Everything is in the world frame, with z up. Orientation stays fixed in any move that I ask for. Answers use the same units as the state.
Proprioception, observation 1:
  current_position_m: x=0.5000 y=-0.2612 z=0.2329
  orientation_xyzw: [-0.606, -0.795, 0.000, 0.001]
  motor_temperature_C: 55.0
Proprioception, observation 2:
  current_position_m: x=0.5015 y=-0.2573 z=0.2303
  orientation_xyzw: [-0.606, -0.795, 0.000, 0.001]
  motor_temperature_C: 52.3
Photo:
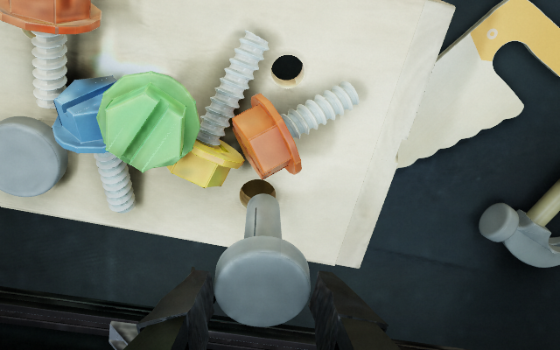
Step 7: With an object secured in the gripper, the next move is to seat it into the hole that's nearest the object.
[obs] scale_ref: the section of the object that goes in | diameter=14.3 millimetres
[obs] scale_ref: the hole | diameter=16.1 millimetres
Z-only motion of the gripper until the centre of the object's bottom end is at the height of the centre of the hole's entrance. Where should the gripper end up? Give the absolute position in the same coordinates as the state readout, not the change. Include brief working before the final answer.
Now at x=0.5015 y=-0.2573 z=0.2303
Move by x=0.0000 y=0.0000 z=-0.0077
x: 0.5015 + 0.0000 = 0.5015
y: -0.2573 + 0.0000 = -0.2573
z: 0.2303 - 0.0077 = 0.2226
Answer: x=0.5015 y=-0.2573 z=0.2226
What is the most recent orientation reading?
[-0.606, -0.795, 0.000, 0.001]
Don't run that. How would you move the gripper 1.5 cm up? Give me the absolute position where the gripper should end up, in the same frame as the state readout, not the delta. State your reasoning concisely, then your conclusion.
Now at x=0.5015 y=-0.2573 z=0.2303
Move by x=0.0000 y=0.0000 z=0.0150
x: 0.5015 + 0.0000 = 0.5015
y: -0.2573 + 0.0000 = -0.2573
z: 0.2303 + 0.0150 = 0.2453
Answer: x=0.5015 y=-0.2573 z=0.2453
